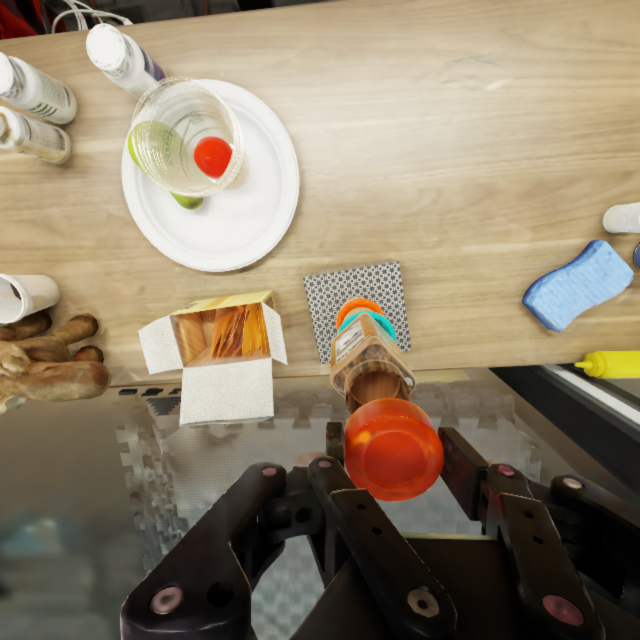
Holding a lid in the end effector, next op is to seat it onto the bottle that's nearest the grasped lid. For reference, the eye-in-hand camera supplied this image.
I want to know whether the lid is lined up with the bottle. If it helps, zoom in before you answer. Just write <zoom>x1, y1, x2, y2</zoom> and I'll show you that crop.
<zoom>280, 310, 480, 510</zoom>
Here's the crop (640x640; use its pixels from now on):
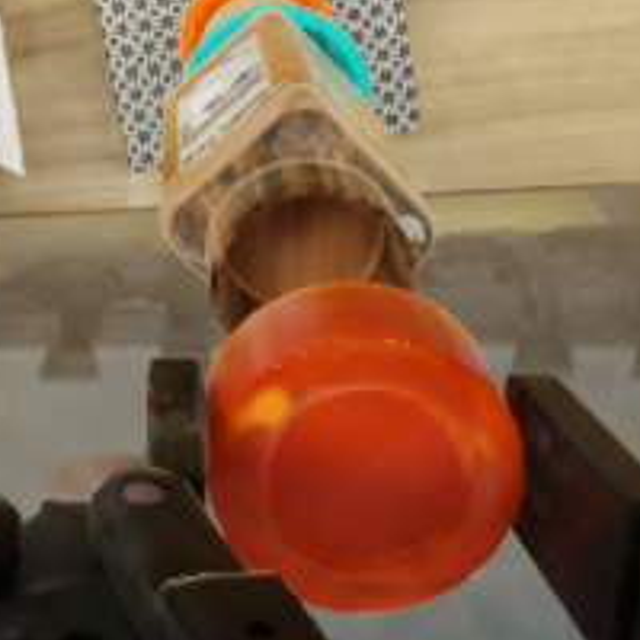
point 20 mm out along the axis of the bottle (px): [328, 340]
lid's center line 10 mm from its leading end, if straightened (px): [358, 457]
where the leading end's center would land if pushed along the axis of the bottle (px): [317, 306]
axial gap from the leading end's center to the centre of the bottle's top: 34 mm
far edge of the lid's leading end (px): [380, 540]
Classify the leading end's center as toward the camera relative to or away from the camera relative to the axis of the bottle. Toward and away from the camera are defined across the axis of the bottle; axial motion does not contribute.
away
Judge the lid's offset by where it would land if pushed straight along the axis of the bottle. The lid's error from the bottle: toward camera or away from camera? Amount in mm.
Away from camera, 5 mm.
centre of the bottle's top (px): [312, 283]
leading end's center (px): [347, 416]
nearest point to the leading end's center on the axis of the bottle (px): [341, 389]
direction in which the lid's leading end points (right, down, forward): [0.02, -0.23, 0.97]
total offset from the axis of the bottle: 5 mm
